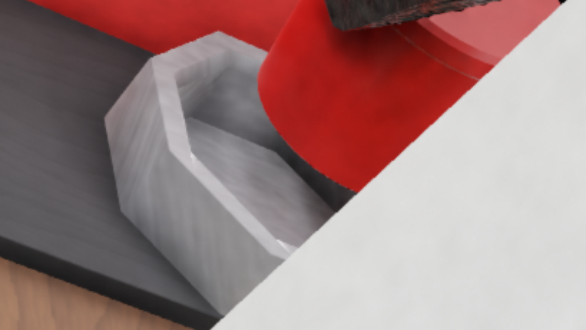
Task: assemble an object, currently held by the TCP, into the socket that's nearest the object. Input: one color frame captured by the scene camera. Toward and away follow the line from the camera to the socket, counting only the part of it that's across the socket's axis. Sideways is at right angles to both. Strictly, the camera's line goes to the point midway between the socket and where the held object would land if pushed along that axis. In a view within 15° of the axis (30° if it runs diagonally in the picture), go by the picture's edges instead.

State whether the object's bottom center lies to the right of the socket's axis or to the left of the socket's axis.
right
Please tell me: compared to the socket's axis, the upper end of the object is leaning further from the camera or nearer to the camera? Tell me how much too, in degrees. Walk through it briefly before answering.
If it were straight, the object would be seen about 63° from end-on
It's seen about 60° from end-on
Its upper end leans 63 - 60 = 3° nearer to the camera, so its bottom points further from the camera
Final answer: nearer, 3 degrees
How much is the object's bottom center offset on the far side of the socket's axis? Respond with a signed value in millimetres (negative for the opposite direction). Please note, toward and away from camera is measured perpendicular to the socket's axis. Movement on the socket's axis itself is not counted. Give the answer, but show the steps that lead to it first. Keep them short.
Bottom at [343, 125], socket at [300, 160]
Gap along the axis ≈ 10.3 mm
Pushed straight in, it lands at [306, 169]
Its miss has a component of 3.1 px nearer to the camera
Scale that way ≈ 3.0 px/mm
Offset = 3.1 / 3.0 = 1.0 mm
Final answer: -1.0
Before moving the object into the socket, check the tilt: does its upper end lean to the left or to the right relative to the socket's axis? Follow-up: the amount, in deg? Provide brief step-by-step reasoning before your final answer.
Bottom at [343, 125]
20 mm back along its center line: [412, 36]
If it were straight, that would be at [417, 36]
The difference has a component of 3.2 px to the left
At about 6.51 px/mm, that's 3.2 / 6.51 = 0.5 mm
Its upper end leans asin(0.5 / 20) = 1° that way, so its bottom points to the right
Final answer: left, 1 degree
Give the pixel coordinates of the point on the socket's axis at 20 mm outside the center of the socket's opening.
[372, 73]
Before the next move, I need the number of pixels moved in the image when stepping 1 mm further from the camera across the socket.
3.0
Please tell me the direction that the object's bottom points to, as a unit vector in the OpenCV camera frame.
[-0.50, 0.69, 0.52]
